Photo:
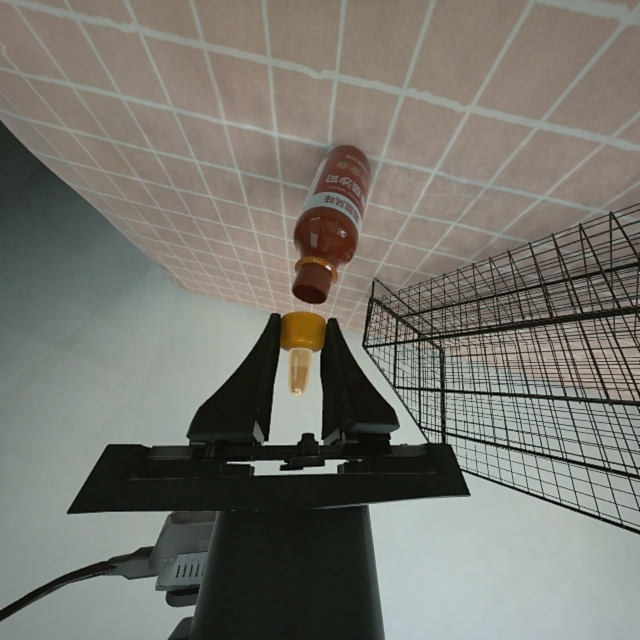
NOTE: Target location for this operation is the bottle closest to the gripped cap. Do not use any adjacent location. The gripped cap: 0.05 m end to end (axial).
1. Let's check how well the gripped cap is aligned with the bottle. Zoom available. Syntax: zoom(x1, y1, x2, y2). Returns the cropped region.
zoom(190, 240, 390, 440)
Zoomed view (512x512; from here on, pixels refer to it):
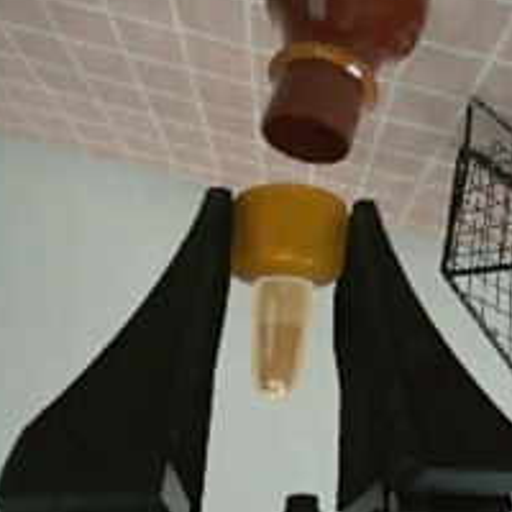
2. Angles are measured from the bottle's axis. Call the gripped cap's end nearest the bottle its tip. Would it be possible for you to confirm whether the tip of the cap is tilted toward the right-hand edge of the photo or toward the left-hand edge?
It is tilted toward the left-hand edge.
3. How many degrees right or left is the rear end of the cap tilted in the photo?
12° right.
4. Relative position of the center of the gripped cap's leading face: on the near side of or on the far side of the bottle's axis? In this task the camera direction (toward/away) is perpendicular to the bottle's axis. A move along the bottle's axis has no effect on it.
far side
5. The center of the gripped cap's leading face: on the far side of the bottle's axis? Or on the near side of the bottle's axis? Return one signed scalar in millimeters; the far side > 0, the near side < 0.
16.0
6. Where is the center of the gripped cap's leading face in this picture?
(290, 208)
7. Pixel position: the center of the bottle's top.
(304, 140)
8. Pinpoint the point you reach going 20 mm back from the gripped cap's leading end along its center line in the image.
(286, 277)
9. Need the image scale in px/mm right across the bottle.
3.9
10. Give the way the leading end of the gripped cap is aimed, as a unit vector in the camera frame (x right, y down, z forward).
[0.02, -0.91, 0.41]
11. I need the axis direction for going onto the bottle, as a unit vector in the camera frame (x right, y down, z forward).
[0.23, -0.88, 0.42]
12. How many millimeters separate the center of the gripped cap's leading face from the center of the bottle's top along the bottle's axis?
12.7 mm
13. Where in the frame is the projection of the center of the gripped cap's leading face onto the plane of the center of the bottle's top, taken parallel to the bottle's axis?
(302, 169)
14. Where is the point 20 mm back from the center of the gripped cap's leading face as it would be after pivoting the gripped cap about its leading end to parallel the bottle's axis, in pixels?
(270, 275)
